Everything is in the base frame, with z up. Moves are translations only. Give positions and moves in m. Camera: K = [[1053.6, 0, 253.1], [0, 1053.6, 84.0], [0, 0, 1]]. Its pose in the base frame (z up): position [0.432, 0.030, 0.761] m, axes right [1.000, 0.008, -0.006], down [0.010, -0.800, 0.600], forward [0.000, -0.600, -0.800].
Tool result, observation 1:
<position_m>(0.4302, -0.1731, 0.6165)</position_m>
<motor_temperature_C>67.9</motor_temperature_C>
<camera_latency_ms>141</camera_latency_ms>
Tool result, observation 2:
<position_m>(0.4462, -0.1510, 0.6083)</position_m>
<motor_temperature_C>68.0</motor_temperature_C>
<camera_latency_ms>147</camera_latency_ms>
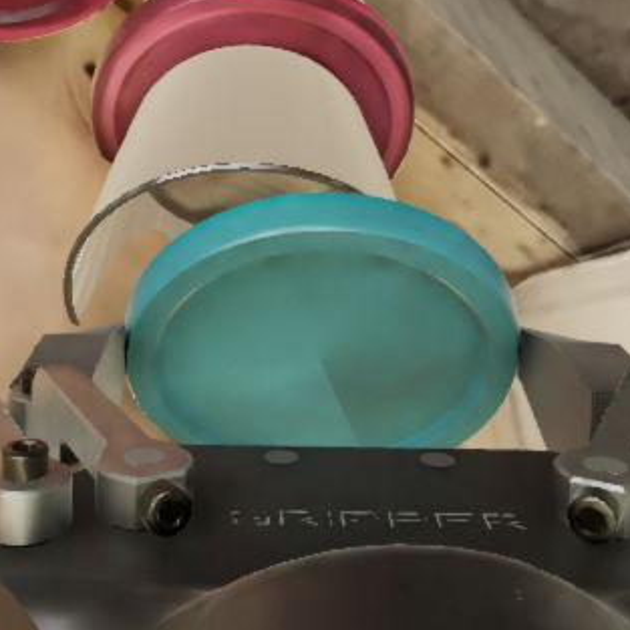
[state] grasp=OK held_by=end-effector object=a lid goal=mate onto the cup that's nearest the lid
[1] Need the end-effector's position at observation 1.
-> (0.4302, -0.1731, 0.6165)
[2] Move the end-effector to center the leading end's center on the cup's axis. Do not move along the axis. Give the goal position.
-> (0.4309, -0.1451, 0.6083)
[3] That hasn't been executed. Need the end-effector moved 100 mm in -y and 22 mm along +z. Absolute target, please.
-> (0.4462, -0.2510, 0.6303)
